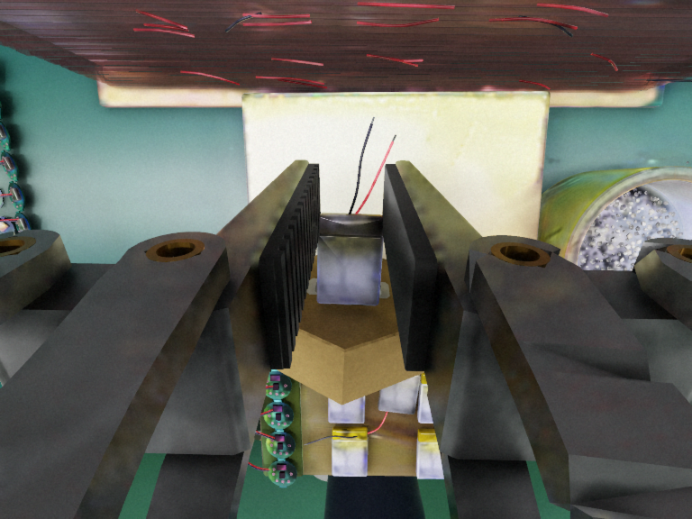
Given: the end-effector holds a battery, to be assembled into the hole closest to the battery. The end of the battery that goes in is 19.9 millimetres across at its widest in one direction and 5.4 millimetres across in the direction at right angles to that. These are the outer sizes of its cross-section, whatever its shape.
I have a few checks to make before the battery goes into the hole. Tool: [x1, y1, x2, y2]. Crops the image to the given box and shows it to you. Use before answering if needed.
[230, 100, 570, 440]
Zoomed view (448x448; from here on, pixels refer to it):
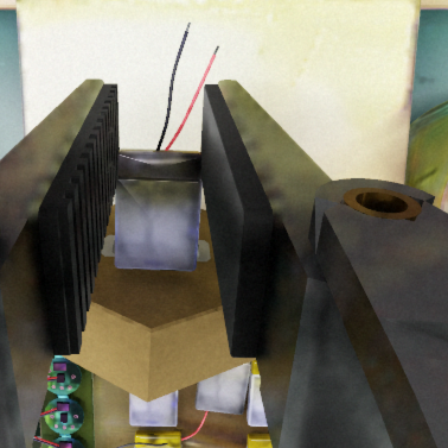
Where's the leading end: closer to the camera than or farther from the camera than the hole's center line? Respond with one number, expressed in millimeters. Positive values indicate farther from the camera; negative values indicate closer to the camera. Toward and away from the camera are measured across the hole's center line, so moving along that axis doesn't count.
-11.5
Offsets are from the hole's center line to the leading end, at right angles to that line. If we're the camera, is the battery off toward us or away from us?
toward us
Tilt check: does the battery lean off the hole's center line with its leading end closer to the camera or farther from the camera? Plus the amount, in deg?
9 degrees closer
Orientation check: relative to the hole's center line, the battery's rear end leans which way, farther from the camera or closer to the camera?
farther
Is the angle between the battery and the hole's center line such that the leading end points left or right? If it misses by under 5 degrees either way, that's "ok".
ok
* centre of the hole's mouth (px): [156, 247]
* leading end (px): [155, 266]
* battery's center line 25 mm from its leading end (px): [159, 168]
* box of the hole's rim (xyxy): [111, 237, 199, 259]
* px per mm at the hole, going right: 3.7
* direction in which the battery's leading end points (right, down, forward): [-0.04, 0.94, 0.33]
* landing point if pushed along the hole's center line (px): [155, 272]
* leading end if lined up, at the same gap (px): [156, 242]
